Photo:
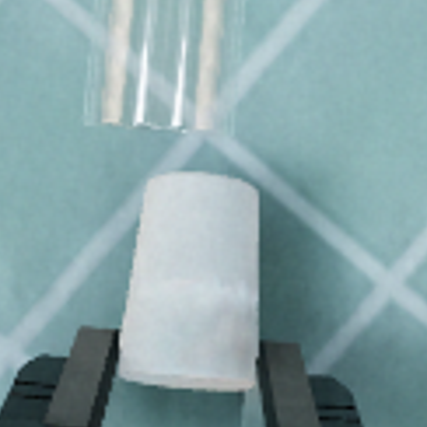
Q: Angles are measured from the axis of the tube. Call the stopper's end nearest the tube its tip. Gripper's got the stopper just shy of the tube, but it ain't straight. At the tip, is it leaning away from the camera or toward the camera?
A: Away
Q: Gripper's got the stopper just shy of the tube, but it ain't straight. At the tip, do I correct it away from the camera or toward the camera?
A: Toward
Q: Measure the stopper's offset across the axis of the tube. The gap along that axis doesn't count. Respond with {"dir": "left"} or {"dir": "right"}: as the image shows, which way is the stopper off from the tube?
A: {"dir": "right"}
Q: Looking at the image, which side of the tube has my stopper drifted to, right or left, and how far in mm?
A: Right, 6.8 mm
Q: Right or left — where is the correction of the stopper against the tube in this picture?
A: Left
